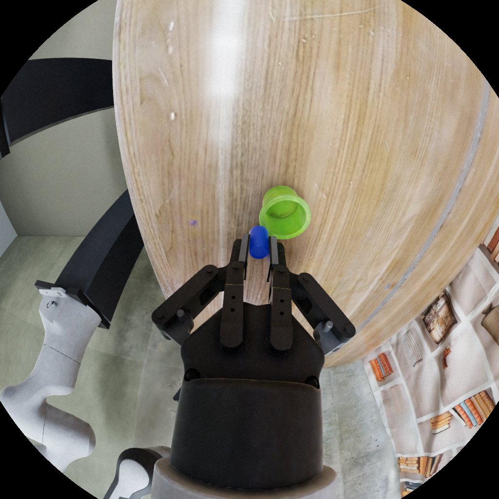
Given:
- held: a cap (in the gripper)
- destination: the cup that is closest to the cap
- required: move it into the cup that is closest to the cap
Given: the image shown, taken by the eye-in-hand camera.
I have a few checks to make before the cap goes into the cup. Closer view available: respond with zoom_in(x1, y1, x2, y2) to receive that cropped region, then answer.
zoom_in(180, 130, 350, 300)
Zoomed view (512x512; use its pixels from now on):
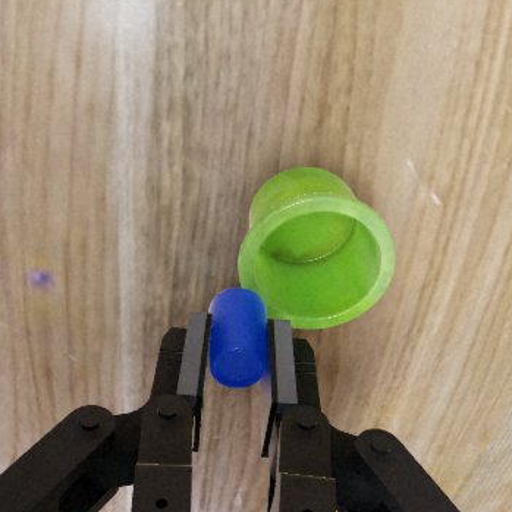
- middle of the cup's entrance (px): [318, 268]
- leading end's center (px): [237, 310]
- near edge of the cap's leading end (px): [232, 287]
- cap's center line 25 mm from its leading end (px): [237, 362]
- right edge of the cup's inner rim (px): [381, 258]
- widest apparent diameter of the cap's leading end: 57 px
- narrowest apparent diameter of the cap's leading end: 46 px
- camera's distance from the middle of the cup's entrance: 19.6 cm
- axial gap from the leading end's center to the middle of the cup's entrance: 6.6 mm
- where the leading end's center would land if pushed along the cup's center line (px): [236, 298]
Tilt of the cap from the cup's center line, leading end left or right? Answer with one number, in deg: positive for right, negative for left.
3
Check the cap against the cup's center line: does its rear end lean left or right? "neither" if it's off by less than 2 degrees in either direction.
left
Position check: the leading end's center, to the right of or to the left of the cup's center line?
left
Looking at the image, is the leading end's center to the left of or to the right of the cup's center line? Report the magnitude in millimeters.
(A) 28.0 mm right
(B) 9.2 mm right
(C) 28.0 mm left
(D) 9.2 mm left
C
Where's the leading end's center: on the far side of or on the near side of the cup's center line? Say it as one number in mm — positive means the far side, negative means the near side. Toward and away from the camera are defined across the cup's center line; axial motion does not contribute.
6.1
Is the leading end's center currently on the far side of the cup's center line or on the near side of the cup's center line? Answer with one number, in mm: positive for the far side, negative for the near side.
6.1
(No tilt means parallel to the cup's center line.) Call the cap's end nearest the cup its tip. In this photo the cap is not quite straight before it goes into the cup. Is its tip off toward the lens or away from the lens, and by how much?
Away from the lens, 2°
